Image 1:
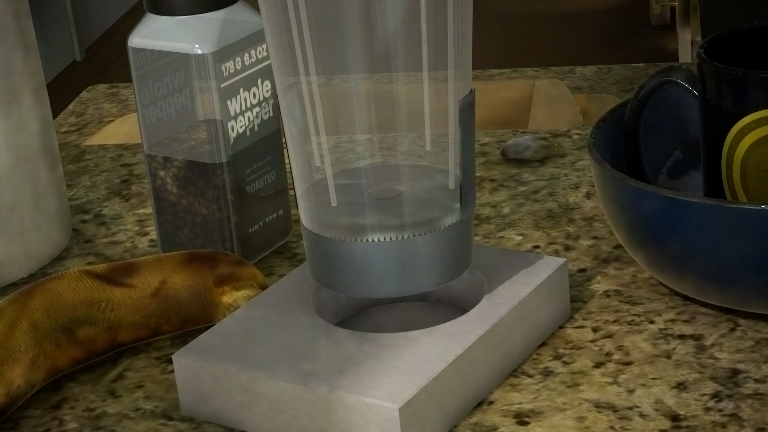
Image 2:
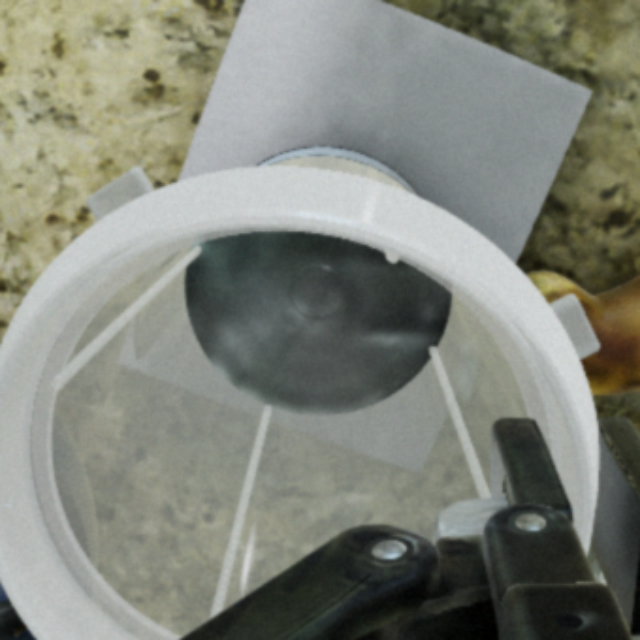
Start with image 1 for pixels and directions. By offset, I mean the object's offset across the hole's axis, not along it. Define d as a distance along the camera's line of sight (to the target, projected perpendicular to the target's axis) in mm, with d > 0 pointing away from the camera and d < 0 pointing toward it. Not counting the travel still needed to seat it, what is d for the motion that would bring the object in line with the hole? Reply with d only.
4.4
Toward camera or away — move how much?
4.4 mm away from the camera.
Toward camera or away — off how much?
4.4 mm toward the camera.
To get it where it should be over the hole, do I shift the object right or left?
right
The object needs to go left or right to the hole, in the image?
Right
